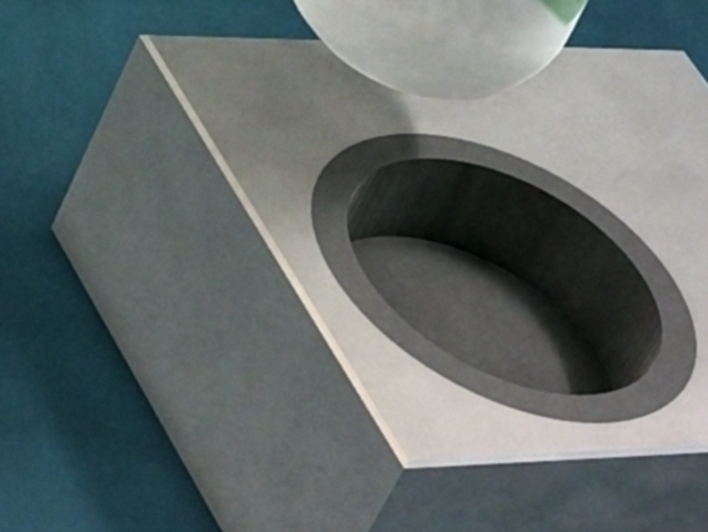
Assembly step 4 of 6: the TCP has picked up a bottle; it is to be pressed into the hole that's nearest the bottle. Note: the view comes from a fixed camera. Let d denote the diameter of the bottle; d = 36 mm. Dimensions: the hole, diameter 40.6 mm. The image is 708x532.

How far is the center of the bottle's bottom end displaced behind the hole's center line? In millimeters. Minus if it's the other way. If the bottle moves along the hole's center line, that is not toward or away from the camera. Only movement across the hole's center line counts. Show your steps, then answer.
Leading end at (384, 57), hole at (506, 273)
Gap along the axis ≈ 10.4 mm
Pushed straight in, it lands at (350, 123)
Its miss has a component of 57.4 px away from the viewer
Scale that way ≈ 4.54 px/mm
Offset = 57.4 / 4.54 = 12.6 mm
Answer: 12.6

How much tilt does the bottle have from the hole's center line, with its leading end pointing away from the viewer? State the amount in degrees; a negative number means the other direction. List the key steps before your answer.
If it were straight, the bottle would be seen about 59° from end-on
It's seen about 70° from end-on
Its top leans 70 - 59 = 11° away from the viewer, so its leading end points toward the viewer
Answer: -11
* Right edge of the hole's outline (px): (658, 355)
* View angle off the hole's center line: 57°
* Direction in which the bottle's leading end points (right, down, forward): [-0.41, 0.79, 0.46]
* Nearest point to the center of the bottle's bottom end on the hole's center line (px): (543, 207)
